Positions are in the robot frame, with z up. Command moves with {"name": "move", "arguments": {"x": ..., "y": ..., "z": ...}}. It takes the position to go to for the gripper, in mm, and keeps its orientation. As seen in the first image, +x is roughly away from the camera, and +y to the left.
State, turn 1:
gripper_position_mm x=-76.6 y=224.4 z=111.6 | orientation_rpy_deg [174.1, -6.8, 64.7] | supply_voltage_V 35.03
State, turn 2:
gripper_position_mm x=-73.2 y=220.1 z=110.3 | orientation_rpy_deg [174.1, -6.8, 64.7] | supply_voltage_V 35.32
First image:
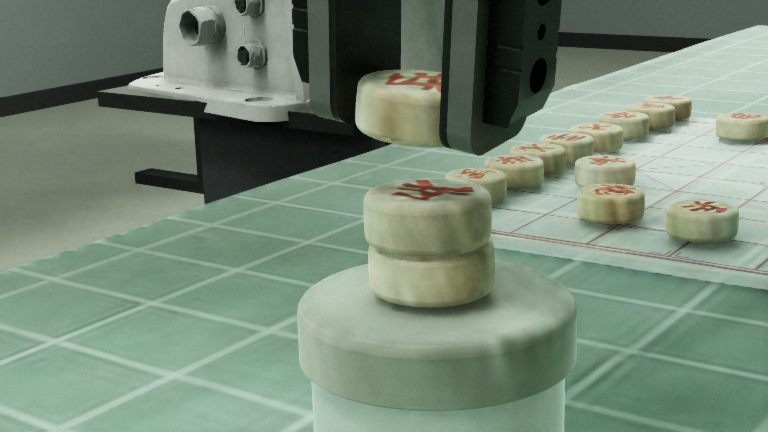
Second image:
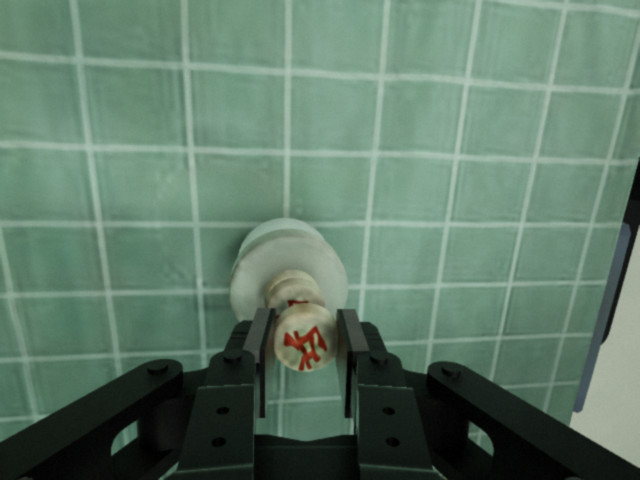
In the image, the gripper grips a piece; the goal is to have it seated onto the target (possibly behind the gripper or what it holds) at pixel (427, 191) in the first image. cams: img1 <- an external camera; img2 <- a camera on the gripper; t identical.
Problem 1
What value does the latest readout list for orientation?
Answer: [174.1, -6.8, 64.7]
